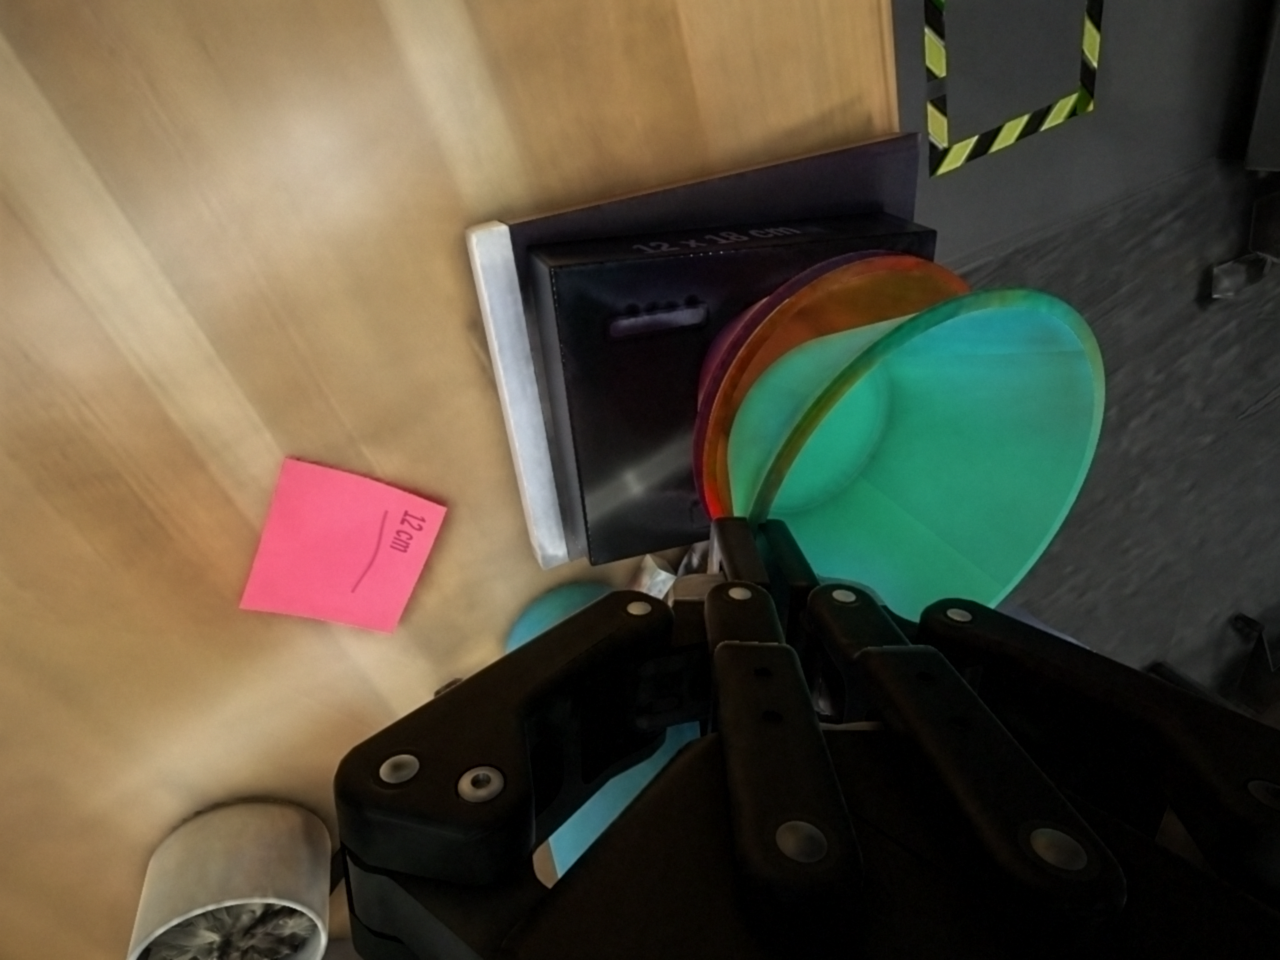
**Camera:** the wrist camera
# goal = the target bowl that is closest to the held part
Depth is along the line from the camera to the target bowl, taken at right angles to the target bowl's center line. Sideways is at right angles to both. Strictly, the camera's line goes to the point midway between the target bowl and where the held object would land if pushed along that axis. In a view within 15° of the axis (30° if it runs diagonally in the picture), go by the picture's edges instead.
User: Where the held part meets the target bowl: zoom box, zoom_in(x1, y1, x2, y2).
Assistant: zoom_in(400, 0, 1150, 750)
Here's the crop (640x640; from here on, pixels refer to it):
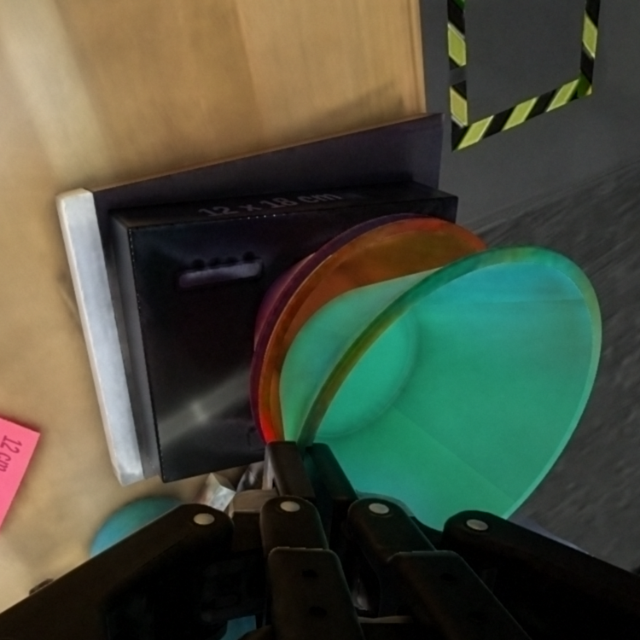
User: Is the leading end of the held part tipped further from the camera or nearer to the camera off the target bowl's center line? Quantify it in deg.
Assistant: 4° nearer
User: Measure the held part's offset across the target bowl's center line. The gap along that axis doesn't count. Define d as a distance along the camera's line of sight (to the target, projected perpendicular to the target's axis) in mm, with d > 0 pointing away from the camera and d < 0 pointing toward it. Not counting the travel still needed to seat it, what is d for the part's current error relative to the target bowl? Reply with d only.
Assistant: -25
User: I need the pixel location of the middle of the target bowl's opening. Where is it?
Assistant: [391, 370]
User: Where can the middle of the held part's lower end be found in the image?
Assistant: [348, 364]
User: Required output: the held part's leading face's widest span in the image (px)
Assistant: 166
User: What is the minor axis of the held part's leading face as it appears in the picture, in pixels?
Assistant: 115
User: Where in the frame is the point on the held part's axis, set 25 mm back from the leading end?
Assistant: [390, 393]
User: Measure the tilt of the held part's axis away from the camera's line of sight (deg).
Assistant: 46
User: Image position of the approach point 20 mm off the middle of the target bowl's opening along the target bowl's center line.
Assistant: [424, 390]
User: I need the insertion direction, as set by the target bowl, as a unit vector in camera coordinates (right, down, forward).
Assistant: [-0.36, -0.44, 0.82]
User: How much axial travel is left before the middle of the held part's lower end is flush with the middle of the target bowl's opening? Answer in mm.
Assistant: 4 mm
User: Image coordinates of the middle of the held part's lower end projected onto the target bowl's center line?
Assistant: [397, 374]
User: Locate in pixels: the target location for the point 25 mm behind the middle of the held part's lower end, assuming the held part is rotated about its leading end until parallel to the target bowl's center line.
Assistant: [388, 391]
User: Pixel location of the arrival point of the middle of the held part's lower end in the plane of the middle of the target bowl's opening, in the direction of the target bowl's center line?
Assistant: [342, 361]
